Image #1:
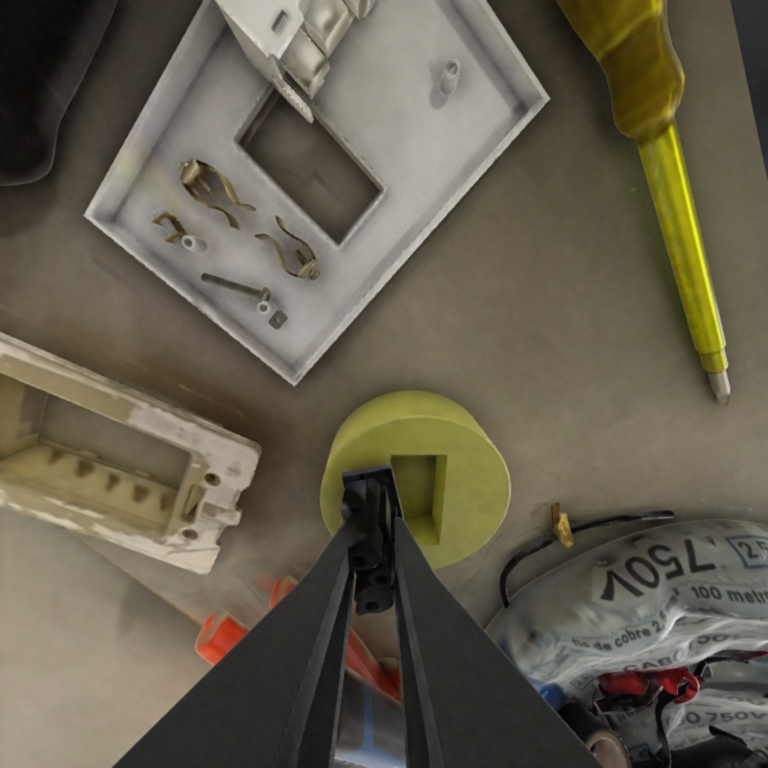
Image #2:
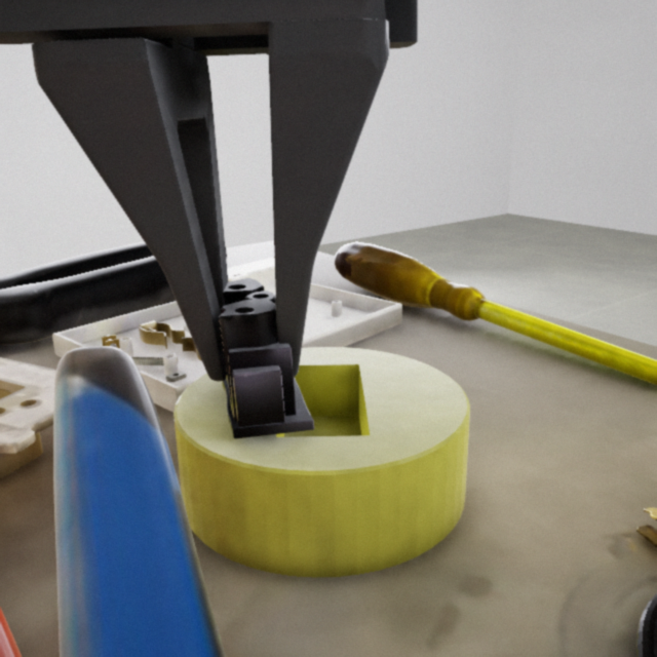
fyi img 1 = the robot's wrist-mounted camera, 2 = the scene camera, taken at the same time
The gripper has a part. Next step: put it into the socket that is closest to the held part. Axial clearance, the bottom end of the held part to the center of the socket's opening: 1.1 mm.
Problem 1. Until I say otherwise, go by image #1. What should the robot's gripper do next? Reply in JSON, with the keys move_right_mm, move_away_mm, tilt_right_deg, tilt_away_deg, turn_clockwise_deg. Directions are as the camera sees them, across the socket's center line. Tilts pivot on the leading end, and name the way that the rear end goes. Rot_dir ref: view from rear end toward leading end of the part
{"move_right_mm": 15.1, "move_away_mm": -0.9, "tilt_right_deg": 0, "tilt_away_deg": -1, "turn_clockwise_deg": 12}

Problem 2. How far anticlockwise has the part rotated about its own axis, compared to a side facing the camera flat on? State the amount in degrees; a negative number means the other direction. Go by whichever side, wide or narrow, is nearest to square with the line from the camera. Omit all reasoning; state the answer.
+11

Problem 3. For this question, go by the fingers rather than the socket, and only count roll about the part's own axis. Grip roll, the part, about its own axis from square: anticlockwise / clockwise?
Anticlockwise
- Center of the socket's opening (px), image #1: [415, 502]
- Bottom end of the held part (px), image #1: [377, 510]
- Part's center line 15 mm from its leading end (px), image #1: [377, 544]
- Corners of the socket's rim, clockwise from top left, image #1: [389, 454], [448, 454], [439, 545], [387, 545]
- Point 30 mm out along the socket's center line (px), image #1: [430, 577]
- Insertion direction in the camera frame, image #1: [-0.03, -0.32, 0.95]
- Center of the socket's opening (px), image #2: [322, 396]
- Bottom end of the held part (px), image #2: [262, 397]
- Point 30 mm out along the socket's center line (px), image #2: [319, 282]
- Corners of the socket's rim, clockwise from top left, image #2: [284, 365], [359, 364], [369, 435], [274, 437]
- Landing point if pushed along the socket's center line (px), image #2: [262, 401]
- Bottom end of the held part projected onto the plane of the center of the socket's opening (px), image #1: [377, 508]
